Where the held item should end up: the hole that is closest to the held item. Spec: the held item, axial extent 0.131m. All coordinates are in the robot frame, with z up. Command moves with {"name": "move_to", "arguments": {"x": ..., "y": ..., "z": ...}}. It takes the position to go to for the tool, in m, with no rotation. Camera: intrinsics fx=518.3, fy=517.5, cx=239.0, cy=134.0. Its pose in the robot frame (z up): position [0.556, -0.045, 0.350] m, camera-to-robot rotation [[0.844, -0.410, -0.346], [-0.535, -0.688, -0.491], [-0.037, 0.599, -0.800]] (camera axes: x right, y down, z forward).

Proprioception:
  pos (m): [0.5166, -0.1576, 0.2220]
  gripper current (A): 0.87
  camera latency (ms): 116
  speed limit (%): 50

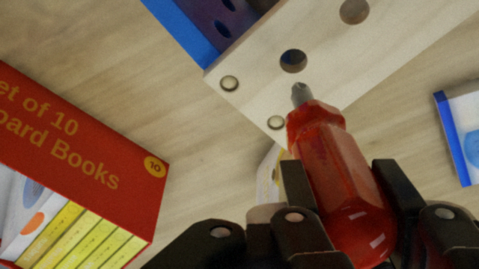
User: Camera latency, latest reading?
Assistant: 116 ms
